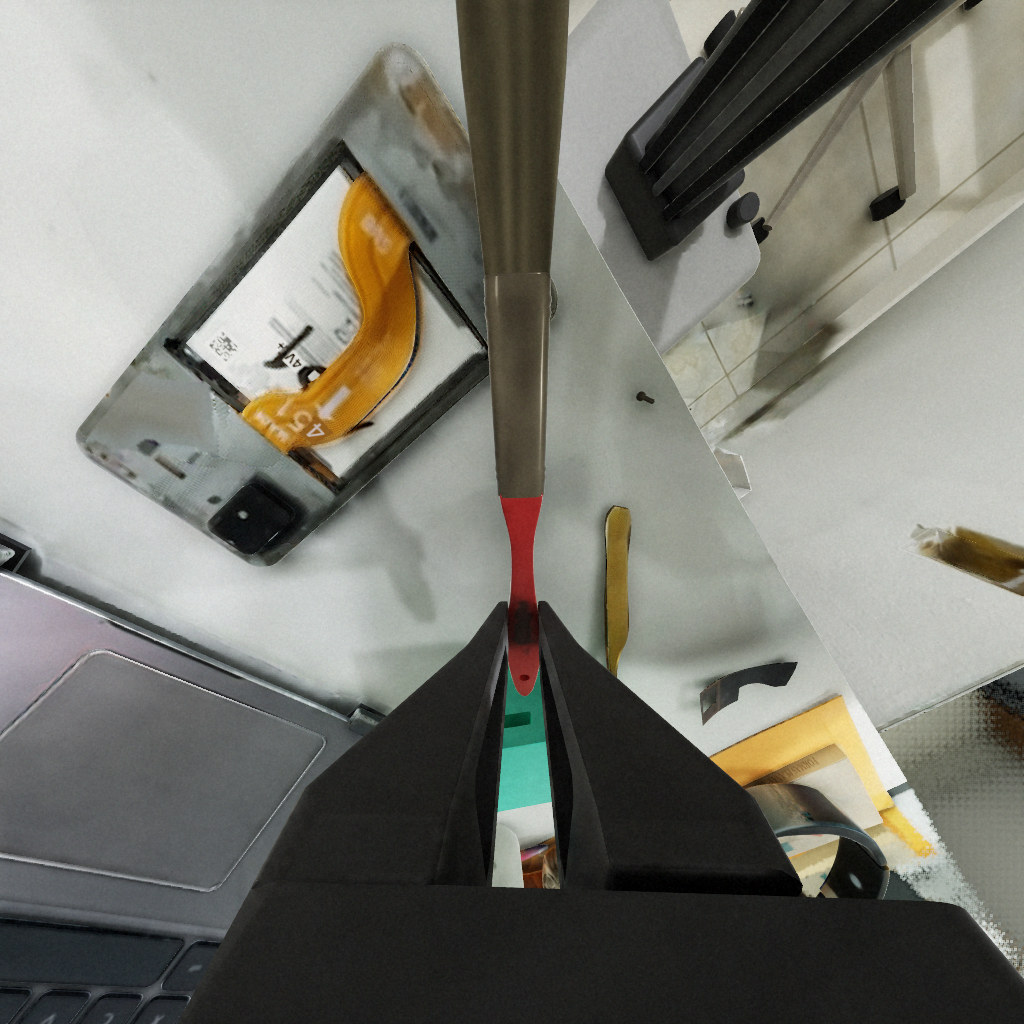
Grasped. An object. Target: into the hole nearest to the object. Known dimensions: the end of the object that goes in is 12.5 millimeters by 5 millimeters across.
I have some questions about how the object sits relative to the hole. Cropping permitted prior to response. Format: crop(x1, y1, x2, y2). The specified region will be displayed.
crop(410, 580, 590, 760)
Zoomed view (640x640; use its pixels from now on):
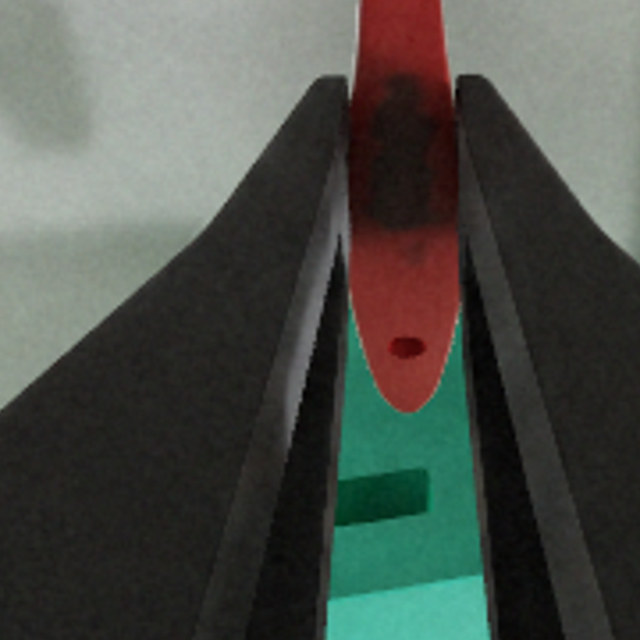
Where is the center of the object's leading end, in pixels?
(407, 394)
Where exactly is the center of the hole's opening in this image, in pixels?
(380, 496)
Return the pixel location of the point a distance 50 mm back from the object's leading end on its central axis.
(401, 112)
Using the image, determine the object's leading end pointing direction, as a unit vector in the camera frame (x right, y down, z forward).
[0.03, 0.85, 0.52]
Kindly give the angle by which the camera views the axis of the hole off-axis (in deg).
31°
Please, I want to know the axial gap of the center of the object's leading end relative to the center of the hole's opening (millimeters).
16.5 mm
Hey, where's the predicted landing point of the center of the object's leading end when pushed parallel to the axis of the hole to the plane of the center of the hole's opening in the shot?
(408, 482)
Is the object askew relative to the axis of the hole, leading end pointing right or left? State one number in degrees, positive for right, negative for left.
0
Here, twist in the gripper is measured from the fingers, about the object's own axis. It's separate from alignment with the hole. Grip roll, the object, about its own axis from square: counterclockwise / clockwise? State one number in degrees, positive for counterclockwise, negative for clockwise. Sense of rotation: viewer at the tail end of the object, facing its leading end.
2
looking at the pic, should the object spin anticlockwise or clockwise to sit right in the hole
anticlockwise
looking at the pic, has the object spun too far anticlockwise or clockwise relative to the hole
clockwise
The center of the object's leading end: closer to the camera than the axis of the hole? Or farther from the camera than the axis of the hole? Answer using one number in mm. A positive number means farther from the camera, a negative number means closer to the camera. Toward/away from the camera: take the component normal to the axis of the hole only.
1.7
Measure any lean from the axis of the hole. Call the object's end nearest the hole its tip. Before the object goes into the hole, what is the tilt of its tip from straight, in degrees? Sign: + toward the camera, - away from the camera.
-8°
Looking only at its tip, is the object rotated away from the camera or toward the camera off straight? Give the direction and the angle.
Away from the camera, 8°
